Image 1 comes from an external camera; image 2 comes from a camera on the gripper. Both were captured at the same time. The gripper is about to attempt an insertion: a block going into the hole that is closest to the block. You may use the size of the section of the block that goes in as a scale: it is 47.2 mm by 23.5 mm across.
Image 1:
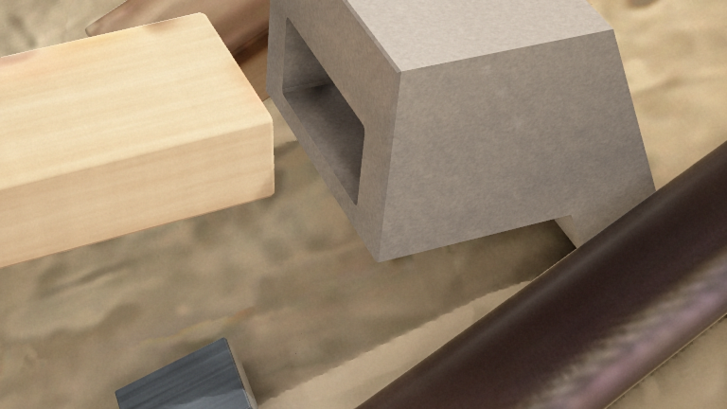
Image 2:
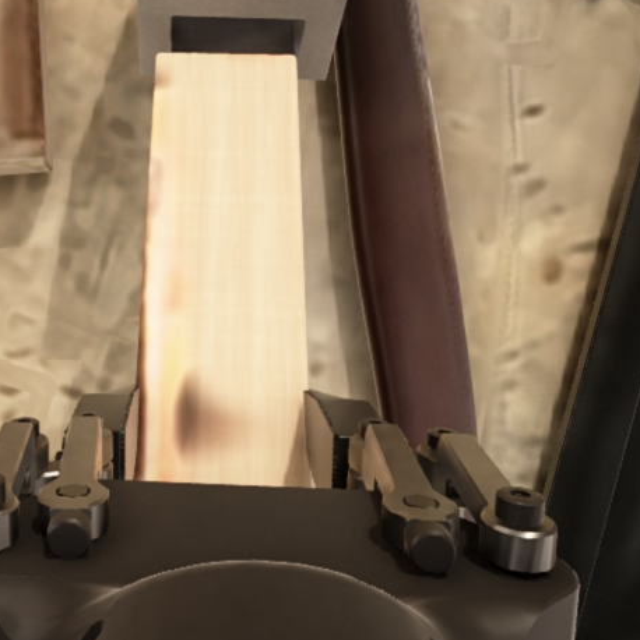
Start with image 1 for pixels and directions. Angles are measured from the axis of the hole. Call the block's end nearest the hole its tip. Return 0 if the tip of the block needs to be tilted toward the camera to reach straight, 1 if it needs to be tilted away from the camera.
1
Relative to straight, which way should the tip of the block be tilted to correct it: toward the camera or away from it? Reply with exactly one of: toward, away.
away
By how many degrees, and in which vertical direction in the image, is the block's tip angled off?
2° up
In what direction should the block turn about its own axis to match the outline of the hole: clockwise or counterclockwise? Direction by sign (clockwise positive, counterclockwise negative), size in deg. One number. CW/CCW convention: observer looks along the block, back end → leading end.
2
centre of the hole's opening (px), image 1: x=320, y=109
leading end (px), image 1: x=239, y=101
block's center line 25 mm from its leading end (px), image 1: x=139, y=125
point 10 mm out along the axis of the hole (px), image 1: x=282, y=117
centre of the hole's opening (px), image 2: x=235, y=42
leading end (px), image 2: x=224, y=74
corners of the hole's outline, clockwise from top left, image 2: x=170, y=15, x=306, y=19, x=296, y=67, x=169, y=63
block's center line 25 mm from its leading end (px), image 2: x=223, y=133
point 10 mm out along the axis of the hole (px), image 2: x=235, y=62
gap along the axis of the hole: 19.7 mm
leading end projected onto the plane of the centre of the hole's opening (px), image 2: x=224, y=33
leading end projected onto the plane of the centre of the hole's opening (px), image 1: x=315, y=86
